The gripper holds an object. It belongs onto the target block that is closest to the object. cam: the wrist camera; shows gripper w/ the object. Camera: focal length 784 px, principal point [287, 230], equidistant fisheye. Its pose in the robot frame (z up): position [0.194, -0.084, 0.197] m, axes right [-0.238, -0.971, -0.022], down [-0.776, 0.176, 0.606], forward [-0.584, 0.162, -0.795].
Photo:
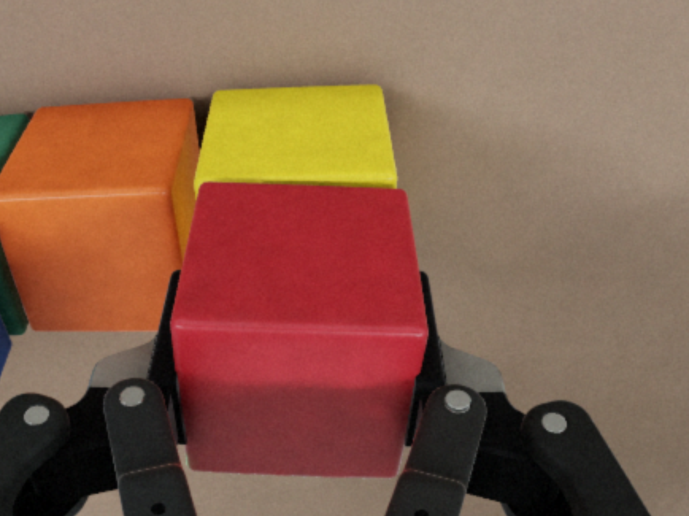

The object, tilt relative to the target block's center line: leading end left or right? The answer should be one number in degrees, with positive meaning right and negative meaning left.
+1

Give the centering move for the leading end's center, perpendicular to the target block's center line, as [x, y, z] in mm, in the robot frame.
[-0.2, 0.4, 0.0]

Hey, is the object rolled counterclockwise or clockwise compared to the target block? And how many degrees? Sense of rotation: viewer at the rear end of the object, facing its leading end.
clockwise, 4°

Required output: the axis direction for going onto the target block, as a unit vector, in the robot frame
[0.00, 0.00, -1.00]

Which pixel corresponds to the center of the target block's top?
[299, 258]

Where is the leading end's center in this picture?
[300, 262]

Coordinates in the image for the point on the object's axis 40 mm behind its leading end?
[296, 378]

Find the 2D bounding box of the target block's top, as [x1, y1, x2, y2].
[192, 175, 397, 328]

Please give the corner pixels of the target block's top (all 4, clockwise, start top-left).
[192, 181], [397, 175], [391, 324], [214, 328]

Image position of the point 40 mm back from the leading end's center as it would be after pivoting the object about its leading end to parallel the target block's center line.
[298, 378]

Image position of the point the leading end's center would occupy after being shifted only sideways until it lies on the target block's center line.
[299, 262]

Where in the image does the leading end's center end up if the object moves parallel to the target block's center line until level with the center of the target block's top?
[300, 257]

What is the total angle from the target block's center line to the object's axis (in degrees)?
1°
